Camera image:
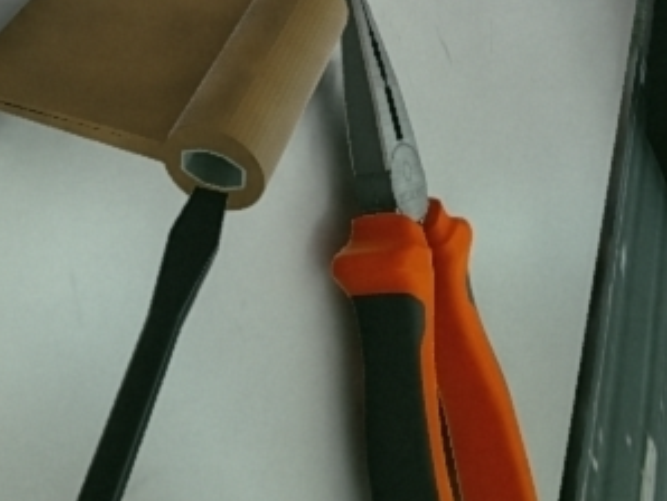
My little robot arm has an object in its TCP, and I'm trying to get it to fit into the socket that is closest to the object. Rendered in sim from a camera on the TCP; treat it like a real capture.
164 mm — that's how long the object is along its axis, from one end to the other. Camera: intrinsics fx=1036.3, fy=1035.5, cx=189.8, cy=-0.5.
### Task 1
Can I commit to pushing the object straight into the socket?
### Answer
Not yet. Swing the object's rear end 7° to the left, pivoting on its leading end. Shift the object 0.1 cm to the left and 0.2 cm away from the viewer. Then guide it straight in.
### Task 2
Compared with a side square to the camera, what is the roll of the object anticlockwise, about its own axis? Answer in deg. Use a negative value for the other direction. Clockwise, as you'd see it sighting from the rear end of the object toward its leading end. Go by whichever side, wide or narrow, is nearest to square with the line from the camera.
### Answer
12
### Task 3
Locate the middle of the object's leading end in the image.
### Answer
(211, 191)
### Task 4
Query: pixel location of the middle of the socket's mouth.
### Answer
(212, 169)
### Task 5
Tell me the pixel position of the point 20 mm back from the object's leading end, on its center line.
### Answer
(169, 308)
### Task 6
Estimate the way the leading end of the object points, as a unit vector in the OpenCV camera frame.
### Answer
[0.28, -0.59, 0.75]
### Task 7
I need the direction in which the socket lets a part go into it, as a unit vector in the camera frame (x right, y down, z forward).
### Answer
[0.38, -0.54, 0.75]
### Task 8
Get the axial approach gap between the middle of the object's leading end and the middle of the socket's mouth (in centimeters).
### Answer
0.5
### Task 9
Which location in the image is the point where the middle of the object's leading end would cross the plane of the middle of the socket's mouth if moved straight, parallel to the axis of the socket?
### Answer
(225, 166)
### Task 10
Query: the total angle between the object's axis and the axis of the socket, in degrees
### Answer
7
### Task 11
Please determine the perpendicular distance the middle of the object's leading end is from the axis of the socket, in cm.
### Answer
0.2
